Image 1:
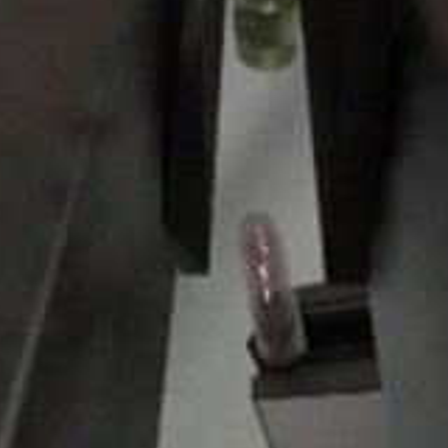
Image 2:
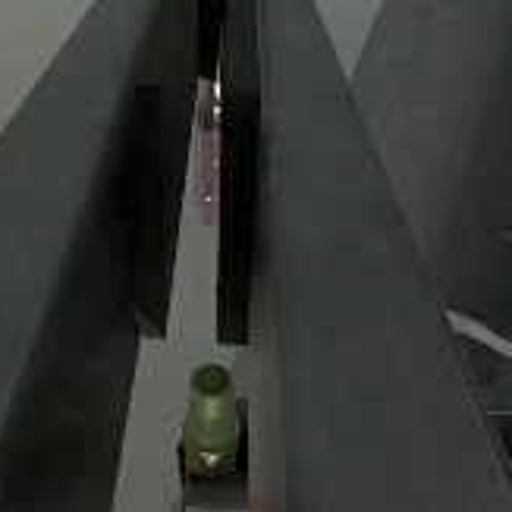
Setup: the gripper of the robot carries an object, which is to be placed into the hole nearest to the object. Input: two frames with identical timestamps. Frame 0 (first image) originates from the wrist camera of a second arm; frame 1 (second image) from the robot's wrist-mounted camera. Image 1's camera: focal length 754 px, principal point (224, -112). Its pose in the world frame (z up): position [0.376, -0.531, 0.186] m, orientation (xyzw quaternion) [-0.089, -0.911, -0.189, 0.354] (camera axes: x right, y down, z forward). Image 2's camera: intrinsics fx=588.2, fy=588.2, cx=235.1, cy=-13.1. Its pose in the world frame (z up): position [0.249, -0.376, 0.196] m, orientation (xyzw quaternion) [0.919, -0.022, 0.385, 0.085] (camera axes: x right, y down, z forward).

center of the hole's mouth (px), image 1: (266, 53)
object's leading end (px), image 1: (256, 225)
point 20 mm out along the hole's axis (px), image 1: (266, 164)
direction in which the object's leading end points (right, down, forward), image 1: [-0.17, -0.90, -0.39]
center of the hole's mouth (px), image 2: (211, 379)
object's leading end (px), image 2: (213, 217)
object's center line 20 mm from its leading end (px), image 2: (215, 121)
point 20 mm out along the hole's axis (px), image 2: (212, 284)
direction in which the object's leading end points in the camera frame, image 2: [-0.03, 0.95, 0.31]
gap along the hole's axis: 32.4 mm
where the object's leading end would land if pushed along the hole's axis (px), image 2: (212, 373)
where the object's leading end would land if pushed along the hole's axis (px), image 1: (255, 53)

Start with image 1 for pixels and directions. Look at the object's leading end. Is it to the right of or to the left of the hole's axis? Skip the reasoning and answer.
left

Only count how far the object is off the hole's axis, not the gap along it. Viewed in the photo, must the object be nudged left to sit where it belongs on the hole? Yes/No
No

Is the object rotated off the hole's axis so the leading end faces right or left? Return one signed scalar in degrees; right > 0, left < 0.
-9
